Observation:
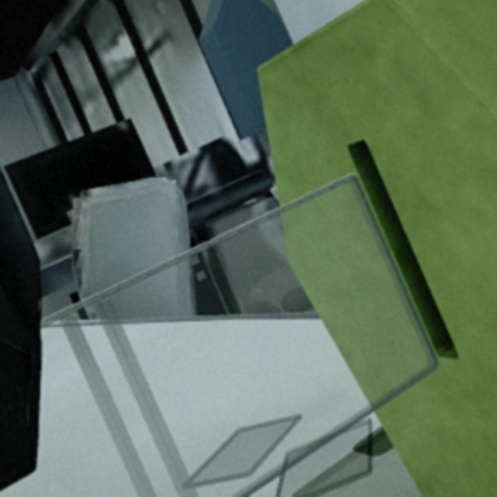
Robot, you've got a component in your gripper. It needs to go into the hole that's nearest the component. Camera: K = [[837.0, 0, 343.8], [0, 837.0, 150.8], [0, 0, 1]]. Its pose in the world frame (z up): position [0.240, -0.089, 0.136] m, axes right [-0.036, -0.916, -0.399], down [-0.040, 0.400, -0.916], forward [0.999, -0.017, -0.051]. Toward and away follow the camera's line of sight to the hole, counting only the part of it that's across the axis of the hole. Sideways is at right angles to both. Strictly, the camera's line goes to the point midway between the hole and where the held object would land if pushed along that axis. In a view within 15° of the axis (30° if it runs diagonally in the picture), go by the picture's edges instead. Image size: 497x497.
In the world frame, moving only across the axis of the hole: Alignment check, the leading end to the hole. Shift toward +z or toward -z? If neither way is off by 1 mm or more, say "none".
+z
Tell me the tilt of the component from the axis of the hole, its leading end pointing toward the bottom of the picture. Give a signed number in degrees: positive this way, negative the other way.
1
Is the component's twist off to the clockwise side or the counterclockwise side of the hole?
counterclockwise
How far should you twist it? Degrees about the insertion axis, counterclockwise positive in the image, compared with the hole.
-2
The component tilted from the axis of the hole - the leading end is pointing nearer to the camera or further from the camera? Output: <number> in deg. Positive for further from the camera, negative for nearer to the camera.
1
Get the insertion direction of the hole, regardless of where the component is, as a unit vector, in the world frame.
[0.49, -0.87, 0.00]
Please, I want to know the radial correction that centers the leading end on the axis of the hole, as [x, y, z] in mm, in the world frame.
[-0.1, -0.1, 2.5]
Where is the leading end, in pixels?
x=395, y=269
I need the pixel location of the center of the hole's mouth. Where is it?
x=402, y=251
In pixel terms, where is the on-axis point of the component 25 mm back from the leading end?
x=288, y=331
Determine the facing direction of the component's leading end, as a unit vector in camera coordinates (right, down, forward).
[0.78, -0.35, 0.52]
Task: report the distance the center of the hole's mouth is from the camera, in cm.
16.1 cm
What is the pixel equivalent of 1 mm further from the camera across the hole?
2.7
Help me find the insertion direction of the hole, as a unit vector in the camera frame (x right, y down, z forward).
[0.78, -0.37, 0.51]
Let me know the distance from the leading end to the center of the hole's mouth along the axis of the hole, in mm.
3 mm
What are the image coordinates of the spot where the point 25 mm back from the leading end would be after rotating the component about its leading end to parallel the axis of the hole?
x=288, y=333
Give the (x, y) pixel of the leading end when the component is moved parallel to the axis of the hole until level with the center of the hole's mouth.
x=407, y=262
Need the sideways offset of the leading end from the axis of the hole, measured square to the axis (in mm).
2 mm
